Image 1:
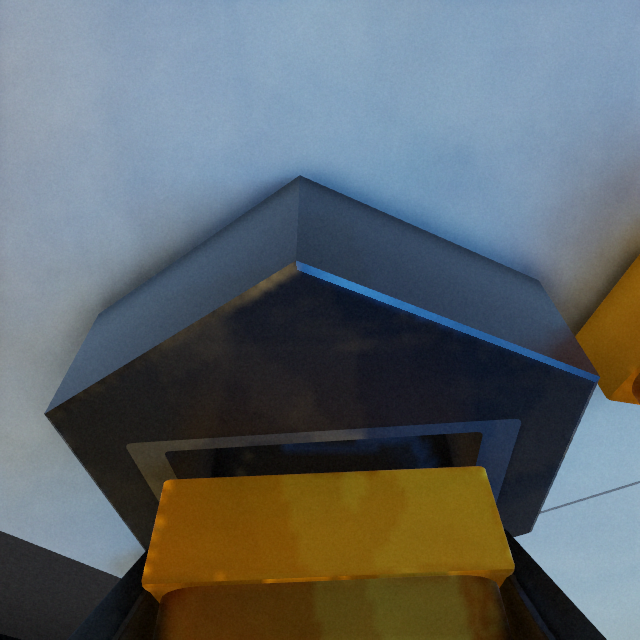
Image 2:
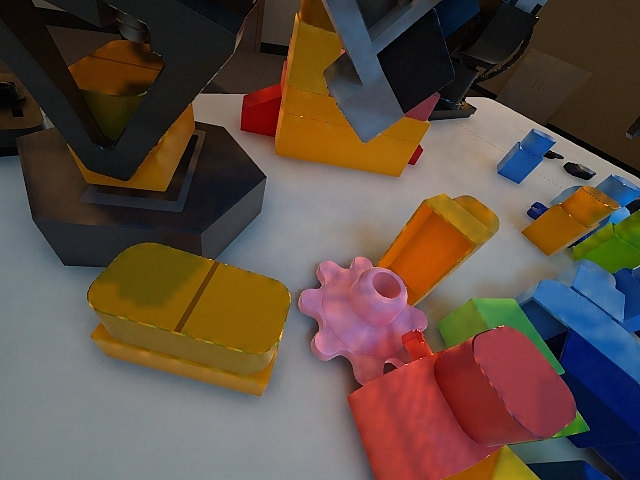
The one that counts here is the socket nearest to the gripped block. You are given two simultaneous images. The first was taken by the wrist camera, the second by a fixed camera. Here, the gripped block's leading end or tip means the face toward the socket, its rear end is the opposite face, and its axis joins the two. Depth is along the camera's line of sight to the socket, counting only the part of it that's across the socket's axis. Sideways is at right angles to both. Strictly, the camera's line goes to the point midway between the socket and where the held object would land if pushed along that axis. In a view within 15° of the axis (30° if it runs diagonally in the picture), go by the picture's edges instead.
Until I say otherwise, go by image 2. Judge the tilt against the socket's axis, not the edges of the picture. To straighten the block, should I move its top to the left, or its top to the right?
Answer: Top to the right
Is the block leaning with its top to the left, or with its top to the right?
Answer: Top to the left
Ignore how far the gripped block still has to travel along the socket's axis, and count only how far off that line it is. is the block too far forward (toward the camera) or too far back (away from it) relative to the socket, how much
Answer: too far back, 1.2 mm
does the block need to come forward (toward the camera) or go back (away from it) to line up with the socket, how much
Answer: forward, 1.2 mm
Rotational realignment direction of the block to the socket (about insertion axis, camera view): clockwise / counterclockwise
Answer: counterclockwise
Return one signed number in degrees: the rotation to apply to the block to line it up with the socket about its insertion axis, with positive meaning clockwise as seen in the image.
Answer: -3
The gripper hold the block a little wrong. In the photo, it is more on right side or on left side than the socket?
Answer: Left side
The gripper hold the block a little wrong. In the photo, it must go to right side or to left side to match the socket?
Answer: Right side
